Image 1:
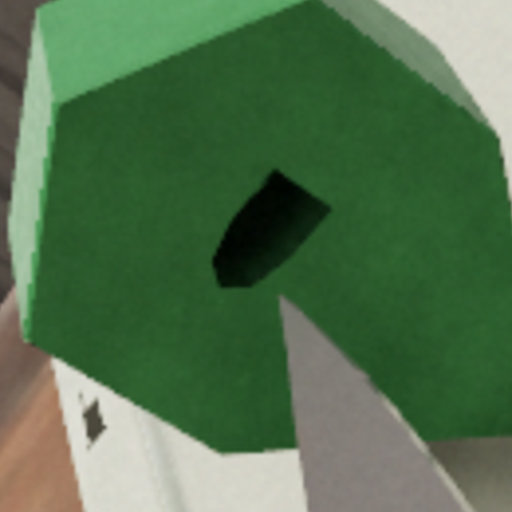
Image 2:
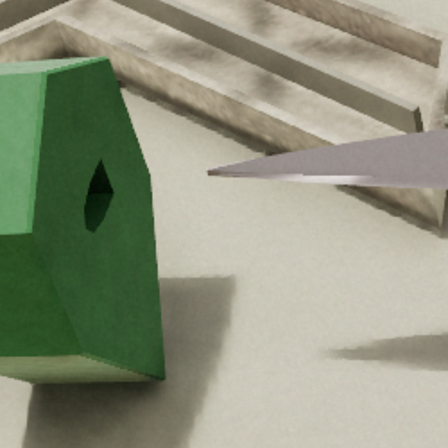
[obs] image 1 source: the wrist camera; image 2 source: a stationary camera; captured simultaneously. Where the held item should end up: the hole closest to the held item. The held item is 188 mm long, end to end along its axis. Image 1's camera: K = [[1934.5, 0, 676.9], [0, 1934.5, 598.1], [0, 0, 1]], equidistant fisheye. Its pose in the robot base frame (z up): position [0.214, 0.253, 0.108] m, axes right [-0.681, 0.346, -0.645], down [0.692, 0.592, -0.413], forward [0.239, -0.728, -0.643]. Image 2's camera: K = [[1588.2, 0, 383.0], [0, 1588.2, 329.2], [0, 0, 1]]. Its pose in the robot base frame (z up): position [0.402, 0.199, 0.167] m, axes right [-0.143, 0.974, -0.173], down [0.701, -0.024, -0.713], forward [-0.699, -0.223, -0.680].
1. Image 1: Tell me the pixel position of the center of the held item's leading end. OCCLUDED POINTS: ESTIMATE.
(284, 299)

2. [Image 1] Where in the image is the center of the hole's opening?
(261, 238)

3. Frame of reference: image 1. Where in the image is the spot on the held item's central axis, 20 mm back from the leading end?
(342, 449)

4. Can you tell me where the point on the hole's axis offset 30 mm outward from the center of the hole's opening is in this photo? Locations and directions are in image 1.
(339, 440)

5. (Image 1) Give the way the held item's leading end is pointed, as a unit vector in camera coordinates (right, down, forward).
[-0.34, -0.59, 0.73]

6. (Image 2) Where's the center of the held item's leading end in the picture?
(207, 172)

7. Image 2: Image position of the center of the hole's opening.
(96, 201)

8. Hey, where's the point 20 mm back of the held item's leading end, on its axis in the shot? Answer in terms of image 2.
(360, 165)

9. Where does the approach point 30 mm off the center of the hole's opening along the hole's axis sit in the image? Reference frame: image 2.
(320, 191)

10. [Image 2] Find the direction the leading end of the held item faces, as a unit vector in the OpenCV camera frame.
[-0.97, 0.02, 0.23]

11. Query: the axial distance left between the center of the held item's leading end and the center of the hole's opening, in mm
15 mm

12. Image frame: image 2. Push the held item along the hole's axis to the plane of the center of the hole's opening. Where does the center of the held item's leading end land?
(94, 178)

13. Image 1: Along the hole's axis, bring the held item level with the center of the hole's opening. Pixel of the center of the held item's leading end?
(249, 206)

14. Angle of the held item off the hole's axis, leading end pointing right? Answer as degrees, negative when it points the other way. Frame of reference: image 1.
0
